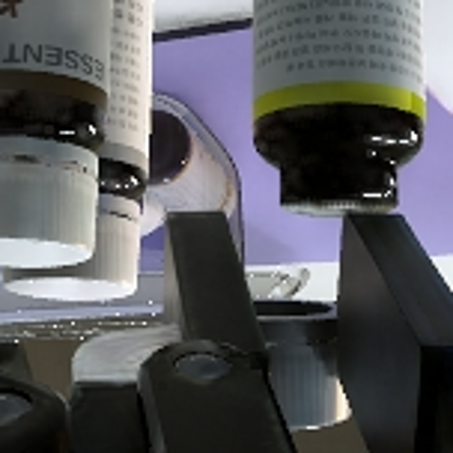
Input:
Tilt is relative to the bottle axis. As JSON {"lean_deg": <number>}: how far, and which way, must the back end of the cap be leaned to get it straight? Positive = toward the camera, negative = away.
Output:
{"lean_deg": 16}
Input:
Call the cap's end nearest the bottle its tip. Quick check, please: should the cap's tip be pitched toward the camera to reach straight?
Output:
No
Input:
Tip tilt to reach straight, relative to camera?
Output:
16° away from the camera.
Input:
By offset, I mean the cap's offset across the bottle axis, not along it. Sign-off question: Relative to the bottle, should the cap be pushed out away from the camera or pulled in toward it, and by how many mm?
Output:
Out away from the camera, 6 mm
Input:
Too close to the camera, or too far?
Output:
Too close.
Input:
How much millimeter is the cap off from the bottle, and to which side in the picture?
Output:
9 mm to the left
